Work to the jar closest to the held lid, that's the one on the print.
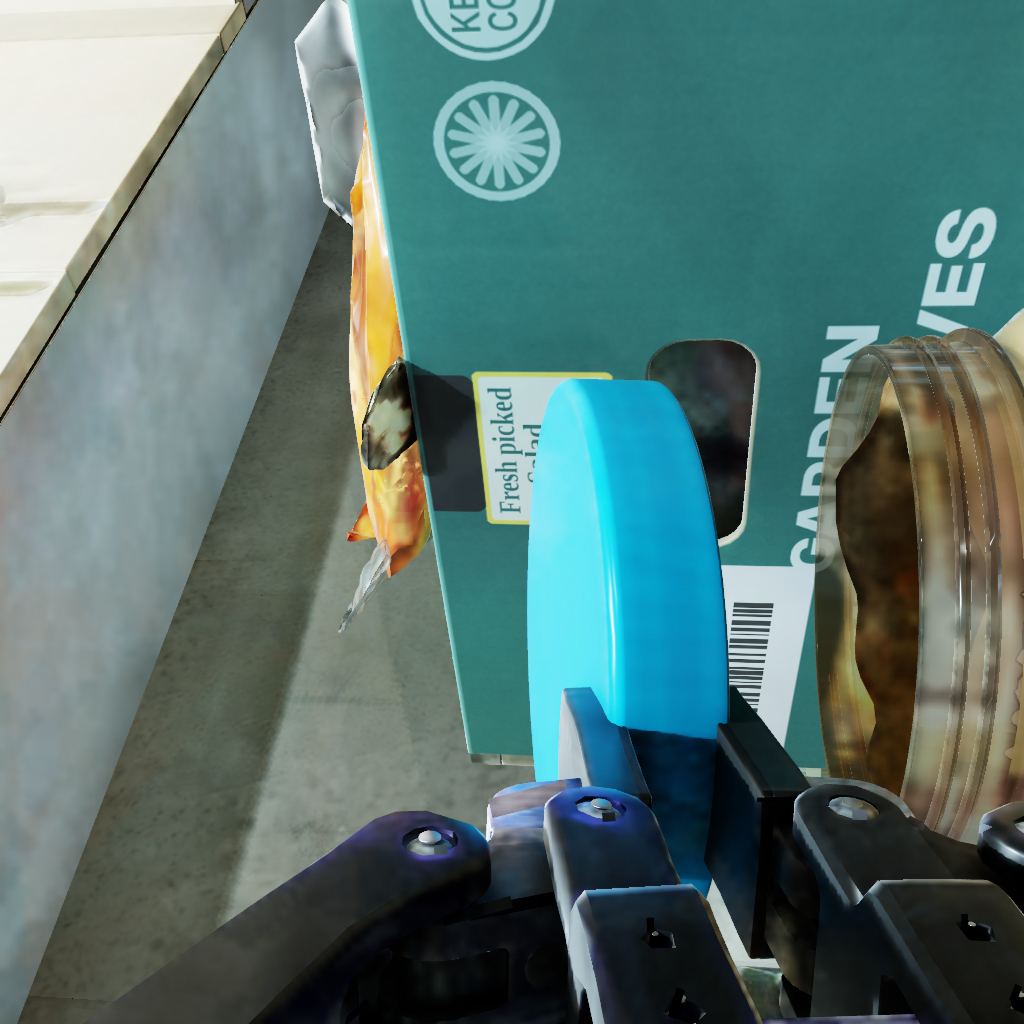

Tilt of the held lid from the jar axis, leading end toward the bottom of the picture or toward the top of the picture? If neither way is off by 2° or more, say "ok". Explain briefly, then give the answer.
Leading end at (650, 651)
10 mm back along its center line: (593, 652)
If it were straight, that would be at (592, 649)
The difference has a component of 2.7 px toward the bottom of the picture
At about 5.78 px/mm, that's 2.7 / 5.78 = 0.5 mm
Its back end leans asin(0.5 / 10) = 3° that way, so its leading end points toward the top of the picture
=> Up
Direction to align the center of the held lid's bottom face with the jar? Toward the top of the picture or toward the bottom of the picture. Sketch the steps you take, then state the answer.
Leading end at (650, 651), jar at (855, 599)
Gap along the axis ≈ 33.5 mm
Pushed straight on, it lands at (846, 657)
Its miss has a component of 57.9 px toward the bottom of the picture
Scale that way ≈ 5.97 px/mm
Offset = 57.9 / 5.97 = 9.7 mm
=> Up
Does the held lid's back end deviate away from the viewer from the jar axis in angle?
No
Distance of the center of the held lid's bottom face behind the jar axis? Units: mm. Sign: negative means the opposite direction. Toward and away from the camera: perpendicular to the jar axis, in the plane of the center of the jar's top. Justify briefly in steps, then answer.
Leading end at (650, 651), jar at (855, 599)
Gap along the axis ≈ 33.5 mm
Pushed straight on, it lands at (846, 657)
Its miss has a component of 8.3 px away from the viewer
Scale that way ≈ 1.13 px/mm
Offset = 8.3 / 1.13 = 7.3 mm
=> 7.3
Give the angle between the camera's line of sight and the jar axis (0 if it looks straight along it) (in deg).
79°
